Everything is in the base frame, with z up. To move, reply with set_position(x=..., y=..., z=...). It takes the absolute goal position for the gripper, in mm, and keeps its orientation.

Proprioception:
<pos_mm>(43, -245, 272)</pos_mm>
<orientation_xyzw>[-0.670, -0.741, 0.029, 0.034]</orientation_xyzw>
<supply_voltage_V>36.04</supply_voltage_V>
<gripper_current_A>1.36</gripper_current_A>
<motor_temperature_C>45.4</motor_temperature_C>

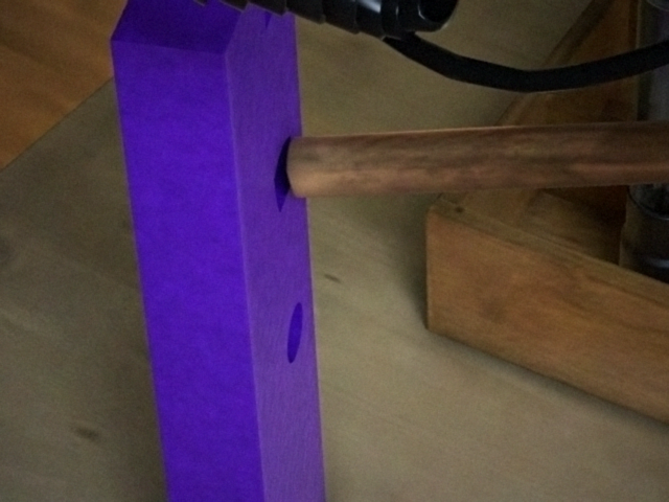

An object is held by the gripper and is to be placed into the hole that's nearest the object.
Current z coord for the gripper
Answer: 272 mm
